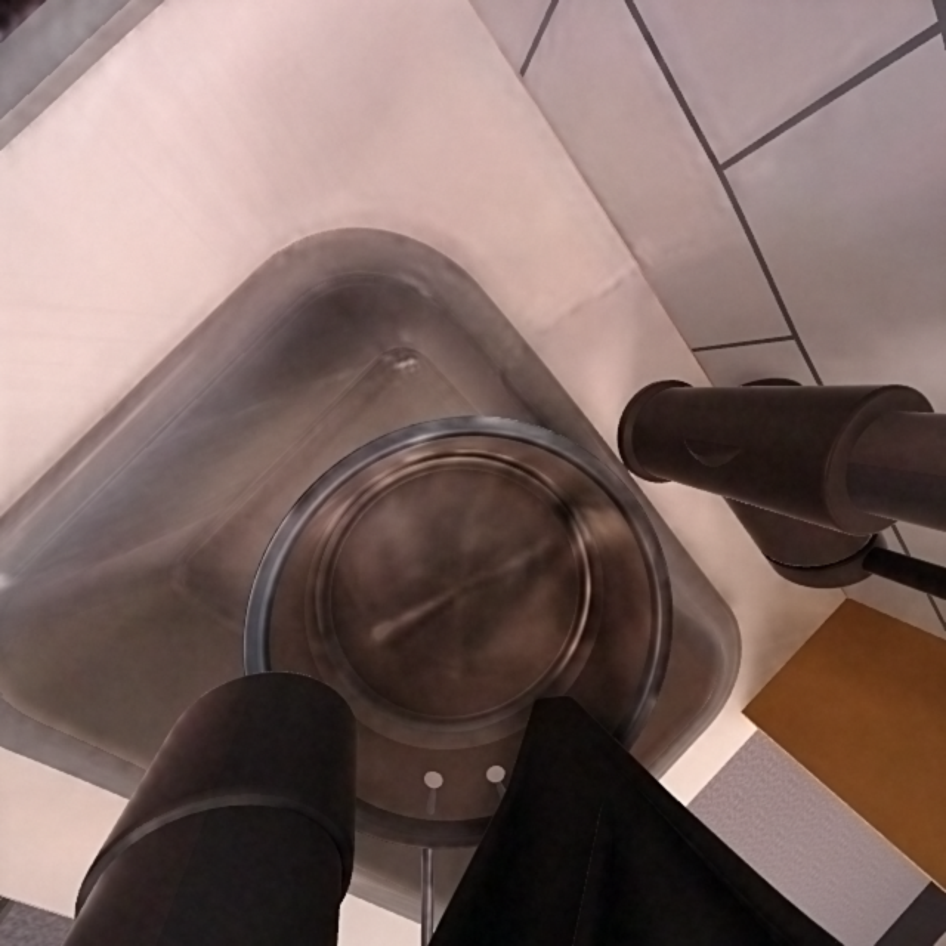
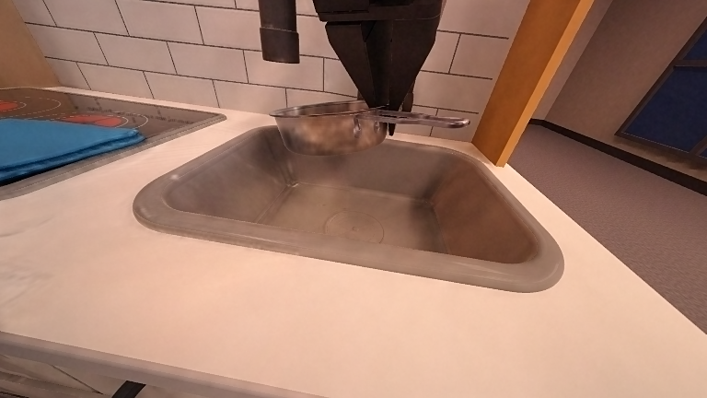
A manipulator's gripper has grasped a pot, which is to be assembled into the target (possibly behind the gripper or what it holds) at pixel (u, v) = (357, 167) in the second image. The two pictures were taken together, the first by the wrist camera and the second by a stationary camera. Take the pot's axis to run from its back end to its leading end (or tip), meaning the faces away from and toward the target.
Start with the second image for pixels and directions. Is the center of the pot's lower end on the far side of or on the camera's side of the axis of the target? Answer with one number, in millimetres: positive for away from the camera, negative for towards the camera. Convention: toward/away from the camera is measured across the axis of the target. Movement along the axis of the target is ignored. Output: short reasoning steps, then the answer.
The second image: leading end at (336, 142), target at (357, 167)
The first image: leading end at (460, 592), target at (451, 664)
Let g be the gap along the axis, d the offset away from the second image's camera, and s the offset to the right in the second image
s ≈ -19.4 mm
In the second image it looks 19.5 mm out along the axis: 0.9 g + 0.43 d + 0.03 s = 19.5
In the first image it looks 8.7 mm across the axis (right is positive): 0.79 d + 0.61 s = 8.7
Solving: g = 9.9 mm, d = 26.0 mm
So: 26.0

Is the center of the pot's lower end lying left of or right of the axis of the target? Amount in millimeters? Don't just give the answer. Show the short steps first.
Leading end at (336, 142), target at (357, 167)
Gap along the axis ≈ 9.9 mm
Pushed straight in, it lands at (335, 153)
Its miss has a component of 22.6 px left
Scale that way ≈ 1.16 px/mm
Offset = 22.6 / 1.16 = 19.5 mm
So: left, 19.5 mm

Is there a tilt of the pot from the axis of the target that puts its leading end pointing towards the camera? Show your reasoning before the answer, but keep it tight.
If it were straight, the pot would be seen about 71° from end-on
It's seen about 77° from end-on
Its back end leans 77 - 71 = 6° away from the camera, so its leading end points towards the camera
So: yes

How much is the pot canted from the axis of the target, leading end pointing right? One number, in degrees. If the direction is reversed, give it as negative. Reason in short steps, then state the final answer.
Leading end at (336, 142)
20 mm back along its center line: (333, 118)
If it were straight, that would be at (337, 119)
The difference has a component of 4.2 px left
At about 1.2 px/mm, that's 4.2 / 1.2 = 3.5 mm
Its back end leans asin(3.5 / 20) = 10° that way, so its leading end points right
So: 10
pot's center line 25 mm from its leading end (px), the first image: (474, 625)
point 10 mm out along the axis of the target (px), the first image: (457, 685)
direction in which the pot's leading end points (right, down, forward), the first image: [-0.17, -0.02, 0.99]
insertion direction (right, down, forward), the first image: [-0.25, -0.20, 0.95]
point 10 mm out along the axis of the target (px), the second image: (358, 155)
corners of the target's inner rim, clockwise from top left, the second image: (127, 202), (269, 123), (465, 151), (574, 276)
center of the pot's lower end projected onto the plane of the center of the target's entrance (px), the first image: (454, 577)
